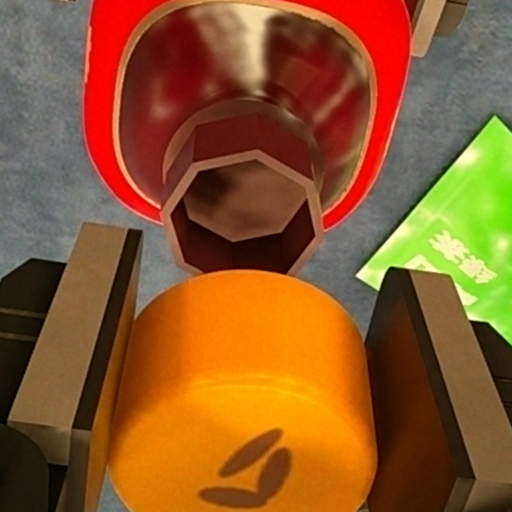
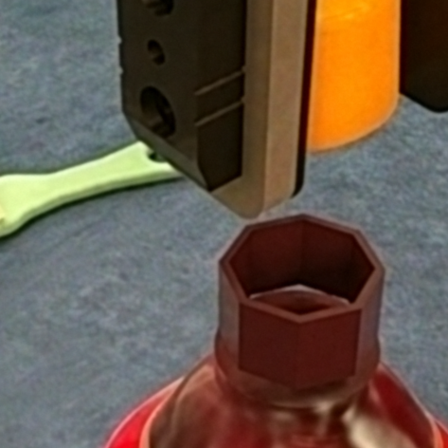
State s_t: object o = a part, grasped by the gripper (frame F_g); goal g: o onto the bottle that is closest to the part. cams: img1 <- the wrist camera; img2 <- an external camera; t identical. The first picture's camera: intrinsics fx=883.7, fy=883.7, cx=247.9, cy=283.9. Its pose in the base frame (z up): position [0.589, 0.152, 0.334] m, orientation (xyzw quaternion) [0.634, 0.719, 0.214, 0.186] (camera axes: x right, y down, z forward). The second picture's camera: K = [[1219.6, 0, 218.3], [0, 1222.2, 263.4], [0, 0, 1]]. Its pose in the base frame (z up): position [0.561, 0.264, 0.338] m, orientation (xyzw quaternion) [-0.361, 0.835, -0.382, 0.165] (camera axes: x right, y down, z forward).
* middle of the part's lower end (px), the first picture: [244, 364]
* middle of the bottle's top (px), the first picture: [243, 225]
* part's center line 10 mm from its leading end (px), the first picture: [243, 423]
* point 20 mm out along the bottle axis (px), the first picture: [243, 300]
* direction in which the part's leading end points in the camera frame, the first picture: [0.01, -0.61, 0.79]
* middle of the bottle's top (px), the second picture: [301, 264]
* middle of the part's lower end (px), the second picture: [286, 95]
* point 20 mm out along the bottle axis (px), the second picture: [307, 156]
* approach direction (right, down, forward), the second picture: [0.00, 0.76, 0.65]
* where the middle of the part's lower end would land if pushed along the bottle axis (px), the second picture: [279, 254]
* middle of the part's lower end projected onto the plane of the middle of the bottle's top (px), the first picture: [244, 249]
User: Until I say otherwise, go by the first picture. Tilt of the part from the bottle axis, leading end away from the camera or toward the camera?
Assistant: toward
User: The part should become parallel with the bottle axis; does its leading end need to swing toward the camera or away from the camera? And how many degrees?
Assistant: 5 degrees away
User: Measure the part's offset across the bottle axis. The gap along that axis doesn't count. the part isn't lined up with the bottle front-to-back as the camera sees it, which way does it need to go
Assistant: forward, toward the camera
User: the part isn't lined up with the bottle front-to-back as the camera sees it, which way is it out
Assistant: back, away from the camera
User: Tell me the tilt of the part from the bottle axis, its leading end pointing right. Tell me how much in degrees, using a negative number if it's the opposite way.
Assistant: 1
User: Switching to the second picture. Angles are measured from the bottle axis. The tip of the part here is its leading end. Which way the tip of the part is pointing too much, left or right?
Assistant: It points too much to the right.
